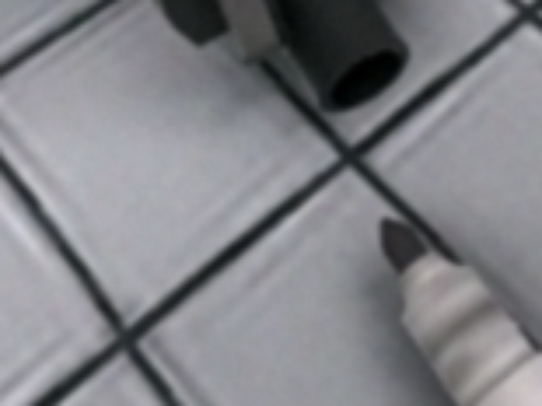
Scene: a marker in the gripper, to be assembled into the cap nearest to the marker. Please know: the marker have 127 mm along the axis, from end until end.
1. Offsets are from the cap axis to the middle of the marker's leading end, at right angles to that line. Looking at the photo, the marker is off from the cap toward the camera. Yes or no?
Yes
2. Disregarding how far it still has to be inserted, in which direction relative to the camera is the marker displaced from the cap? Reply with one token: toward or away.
toward
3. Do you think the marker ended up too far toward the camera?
Yes
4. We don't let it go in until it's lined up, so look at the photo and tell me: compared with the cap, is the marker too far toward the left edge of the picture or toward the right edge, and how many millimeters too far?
Toward the left edge, 8.8 mm
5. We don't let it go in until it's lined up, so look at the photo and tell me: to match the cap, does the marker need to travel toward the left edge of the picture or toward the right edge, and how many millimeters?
Toward the right edge, 8.8 mm
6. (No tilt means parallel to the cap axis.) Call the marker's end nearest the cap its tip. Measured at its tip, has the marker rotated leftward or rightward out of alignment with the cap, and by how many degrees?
Leftward, 3°
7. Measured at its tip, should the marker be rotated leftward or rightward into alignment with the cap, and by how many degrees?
Rightward, 3°
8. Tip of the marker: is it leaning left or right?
Left.
